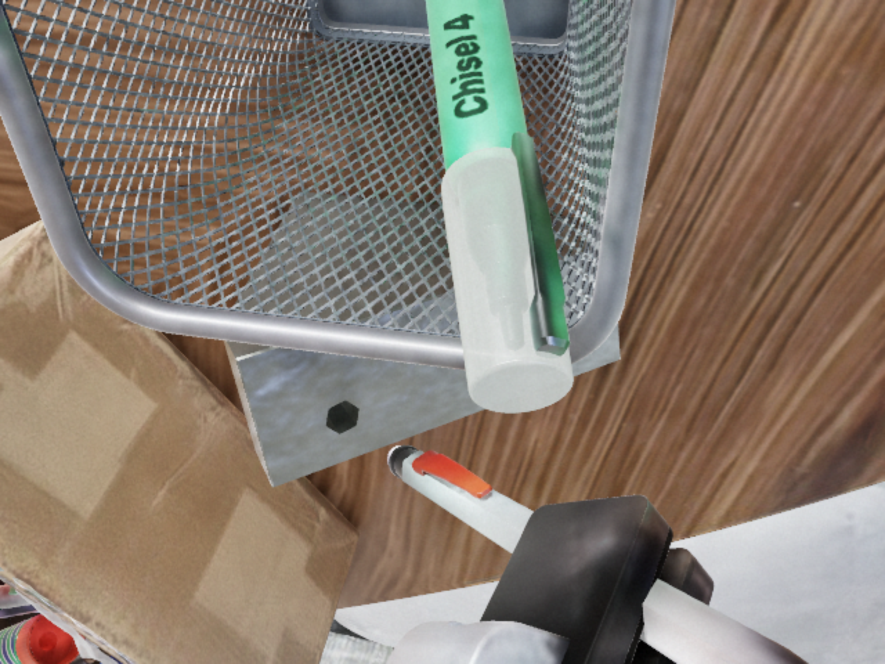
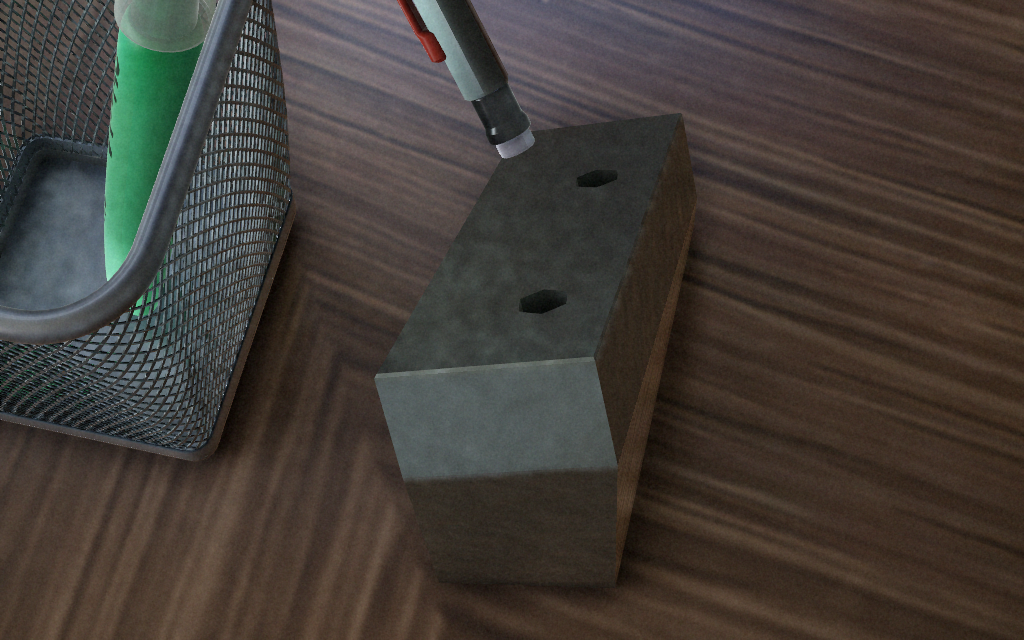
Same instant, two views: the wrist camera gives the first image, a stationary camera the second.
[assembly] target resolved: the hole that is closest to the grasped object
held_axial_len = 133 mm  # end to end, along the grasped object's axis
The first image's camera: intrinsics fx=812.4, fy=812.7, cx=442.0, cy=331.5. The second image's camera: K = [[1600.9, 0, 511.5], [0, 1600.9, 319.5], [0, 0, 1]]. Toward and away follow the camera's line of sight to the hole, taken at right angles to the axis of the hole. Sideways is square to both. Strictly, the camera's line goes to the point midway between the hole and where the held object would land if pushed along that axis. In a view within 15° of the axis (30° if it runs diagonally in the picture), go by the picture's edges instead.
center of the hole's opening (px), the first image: (342, 417)
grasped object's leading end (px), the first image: (399, 458)
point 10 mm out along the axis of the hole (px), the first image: (354, 434)
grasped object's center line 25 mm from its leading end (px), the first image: (441, 484)
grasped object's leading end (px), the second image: (519, 150)
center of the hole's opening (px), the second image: (542, 301)
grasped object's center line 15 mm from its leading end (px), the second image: (479, 72)
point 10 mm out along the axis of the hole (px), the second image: (531, 250)
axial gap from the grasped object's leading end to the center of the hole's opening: 26.2 mm
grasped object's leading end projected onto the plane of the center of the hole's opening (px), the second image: (550, 286)
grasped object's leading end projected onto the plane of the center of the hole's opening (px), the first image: (362, 410)
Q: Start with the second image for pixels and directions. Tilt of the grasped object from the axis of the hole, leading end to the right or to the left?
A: right
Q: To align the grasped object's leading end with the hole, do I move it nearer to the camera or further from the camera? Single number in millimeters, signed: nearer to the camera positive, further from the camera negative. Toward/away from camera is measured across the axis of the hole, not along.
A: +5.3
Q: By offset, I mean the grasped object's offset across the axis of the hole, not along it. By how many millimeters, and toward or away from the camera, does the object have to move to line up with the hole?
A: 5.3 mm toward the camera.
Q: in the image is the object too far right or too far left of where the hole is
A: too far right
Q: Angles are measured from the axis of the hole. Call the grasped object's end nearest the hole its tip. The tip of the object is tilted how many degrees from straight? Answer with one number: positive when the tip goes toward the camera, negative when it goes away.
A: +8°
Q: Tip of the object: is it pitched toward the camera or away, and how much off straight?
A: Toward, 8°
